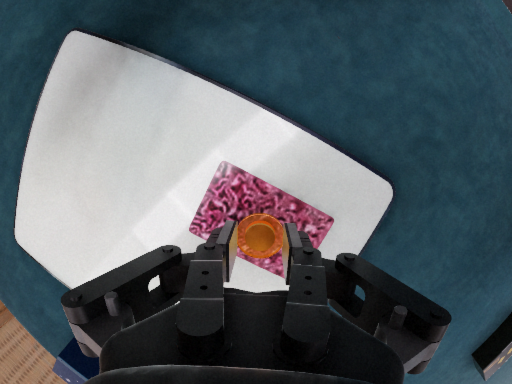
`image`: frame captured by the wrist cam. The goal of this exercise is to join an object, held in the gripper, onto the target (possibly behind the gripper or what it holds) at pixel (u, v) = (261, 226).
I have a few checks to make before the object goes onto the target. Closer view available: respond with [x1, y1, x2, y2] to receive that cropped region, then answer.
[110, 94, 400, 384]
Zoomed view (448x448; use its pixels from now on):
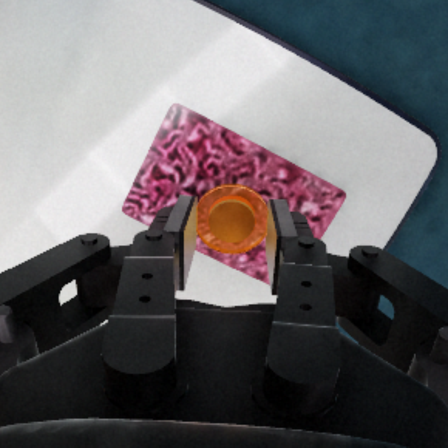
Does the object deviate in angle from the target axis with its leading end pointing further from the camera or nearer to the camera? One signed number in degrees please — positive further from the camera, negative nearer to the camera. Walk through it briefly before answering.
If it were straight, the object would be seen about 21° from end-on
It's seen about 26° from end-on
Its tail end leans 26 - 21 = 5° further from the camera, so its leading end points nearer to the camera
So: -5
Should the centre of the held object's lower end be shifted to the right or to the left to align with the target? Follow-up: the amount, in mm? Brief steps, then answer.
Leading end at (232,216), target at (233,203)
Gap along the axis ≈ 17.2 mm
Pushed straight on, it lands at (232,203)
Its miss has a component of 0.9 px to the left
Scale that way ≈ 2.27 px/mm
Offset = 0.9 / 2.27 = 0.4 mm
So: Right, 0.4 mm
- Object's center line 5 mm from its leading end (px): (231,222)
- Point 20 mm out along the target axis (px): (232,220)
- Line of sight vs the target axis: 19°
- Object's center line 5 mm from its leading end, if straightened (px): (231,221)
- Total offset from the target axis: 0.6 mm
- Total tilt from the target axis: 5°
